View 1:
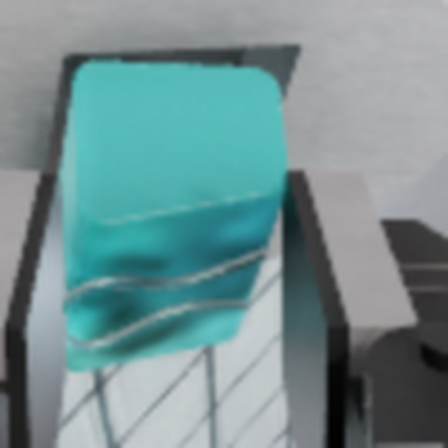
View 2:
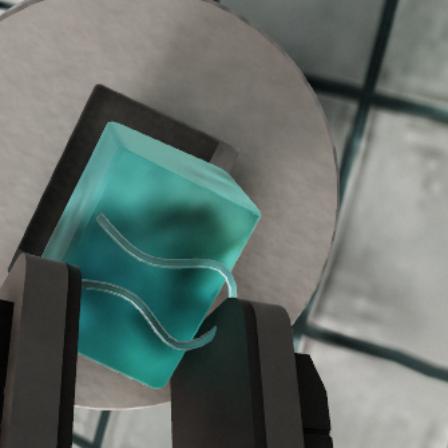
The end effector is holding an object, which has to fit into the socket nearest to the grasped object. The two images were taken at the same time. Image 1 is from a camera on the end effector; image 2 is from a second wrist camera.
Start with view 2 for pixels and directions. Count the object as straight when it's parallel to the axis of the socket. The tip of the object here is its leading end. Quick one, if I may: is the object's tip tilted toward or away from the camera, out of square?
Toward

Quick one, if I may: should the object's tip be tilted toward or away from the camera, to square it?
Away

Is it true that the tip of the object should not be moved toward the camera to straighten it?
Yes

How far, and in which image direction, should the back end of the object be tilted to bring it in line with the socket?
3° to the left

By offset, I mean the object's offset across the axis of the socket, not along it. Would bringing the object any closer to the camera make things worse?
No

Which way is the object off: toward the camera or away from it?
Away from the camera, 1.8 mm.

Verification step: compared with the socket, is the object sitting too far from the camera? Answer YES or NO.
YES

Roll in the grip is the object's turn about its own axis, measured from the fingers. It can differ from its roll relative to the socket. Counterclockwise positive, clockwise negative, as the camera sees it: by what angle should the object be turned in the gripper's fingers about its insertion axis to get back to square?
8°

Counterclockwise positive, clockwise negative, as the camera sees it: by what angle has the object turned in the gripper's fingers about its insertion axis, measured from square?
-8°
